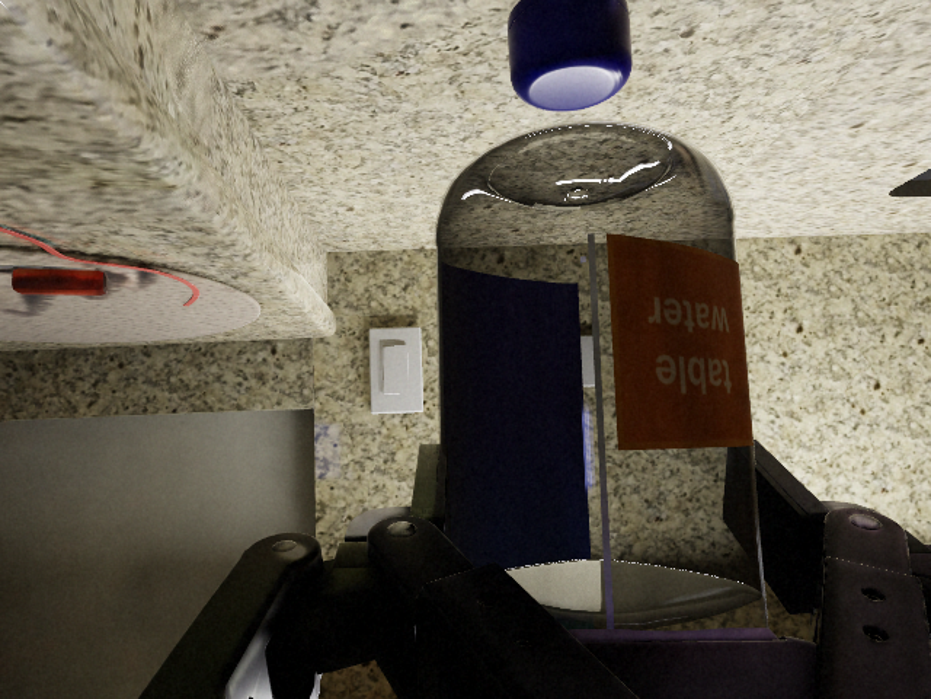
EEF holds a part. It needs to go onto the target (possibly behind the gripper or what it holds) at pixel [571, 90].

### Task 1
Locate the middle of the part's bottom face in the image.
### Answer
[577, 169]
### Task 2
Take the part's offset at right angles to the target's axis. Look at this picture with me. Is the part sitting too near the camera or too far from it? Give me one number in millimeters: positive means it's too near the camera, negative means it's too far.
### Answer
+4 mm
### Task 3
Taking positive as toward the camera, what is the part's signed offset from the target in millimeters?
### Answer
+4 mm
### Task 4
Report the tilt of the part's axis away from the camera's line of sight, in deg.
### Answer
68
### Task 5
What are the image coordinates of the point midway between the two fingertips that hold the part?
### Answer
[579, 469]
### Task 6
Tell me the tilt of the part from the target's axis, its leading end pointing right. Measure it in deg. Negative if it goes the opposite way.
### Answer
1
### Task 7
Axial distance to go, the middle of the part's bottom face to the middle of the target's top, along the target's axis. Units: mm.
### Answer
23 mm
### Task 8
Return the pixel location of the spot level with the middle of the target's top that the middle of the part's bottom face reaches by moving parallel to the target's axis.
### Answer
[571, 81]
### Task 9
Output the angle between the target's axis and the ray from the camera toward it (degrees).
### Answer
62
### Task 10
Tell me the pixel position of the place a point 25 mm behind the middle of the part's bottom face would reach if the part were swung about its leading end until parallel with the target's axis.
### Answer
[583, 269]
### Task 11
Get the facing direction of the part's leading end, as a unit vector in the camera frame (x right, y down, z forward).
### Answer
[-0.02, -0.99, 0.14]
